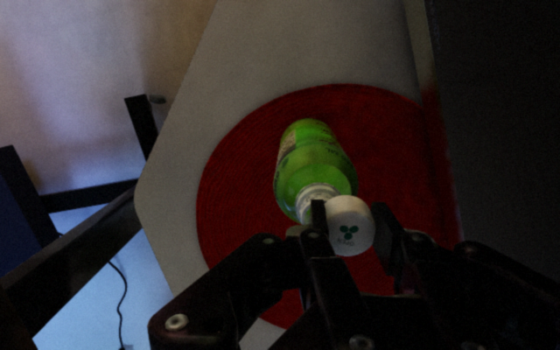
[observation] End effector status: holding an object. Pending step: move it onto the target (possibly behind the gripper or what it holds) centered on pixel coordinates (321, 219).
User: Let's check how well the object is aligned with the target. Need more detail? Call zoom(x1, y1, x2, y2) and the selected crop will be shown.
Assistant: zoom(280, 150, 420, 290)
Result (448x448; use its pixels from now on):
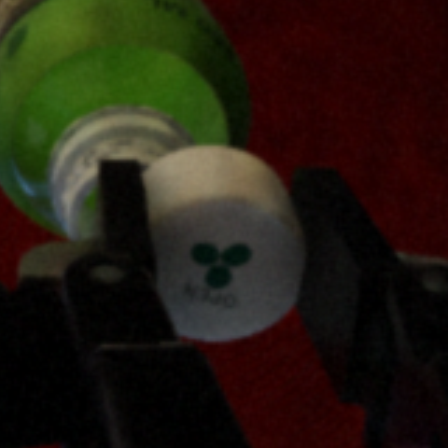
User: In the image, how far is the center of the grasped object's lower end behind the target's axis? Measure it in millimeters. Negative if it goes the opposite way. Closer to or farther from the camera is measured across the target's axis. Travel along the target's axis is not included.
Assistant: -1.0
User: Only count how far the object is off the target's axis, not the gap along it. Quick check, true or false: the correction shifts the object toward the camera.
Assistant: False
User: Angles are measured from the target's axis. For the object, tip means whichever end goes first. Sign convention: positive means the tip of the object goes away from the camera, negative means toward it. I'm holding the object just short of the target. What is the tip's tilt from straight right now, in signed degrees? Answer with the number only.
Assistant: -6
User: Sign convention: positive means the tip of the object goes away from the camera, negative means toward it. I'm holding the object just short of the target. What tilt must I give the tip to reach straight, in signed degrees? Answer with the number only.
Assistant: 6
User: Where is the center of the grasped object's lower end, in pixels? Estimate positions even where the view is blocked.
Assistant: x=204, y=215
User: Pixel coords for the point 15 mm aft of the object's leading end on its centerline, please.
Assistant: x=217, y=264
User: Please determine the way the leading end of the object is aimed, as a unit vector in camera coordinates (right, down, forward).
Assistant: [0.06, -0.42, 0.91]
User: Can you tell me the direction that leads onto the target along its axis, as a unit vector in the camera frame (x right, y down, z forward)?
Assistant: [0.04, -0.32, 0.95]
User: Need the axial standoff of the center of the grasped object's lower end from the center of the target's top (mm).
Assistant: 5.3 mm
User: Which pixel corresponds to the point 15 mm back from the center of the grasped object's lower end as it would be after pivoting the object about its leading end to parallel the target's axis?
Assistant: x=219, y=256
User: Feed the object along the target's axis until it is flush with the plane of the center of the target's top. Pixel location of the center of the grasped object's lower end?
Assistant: x=200, y=202
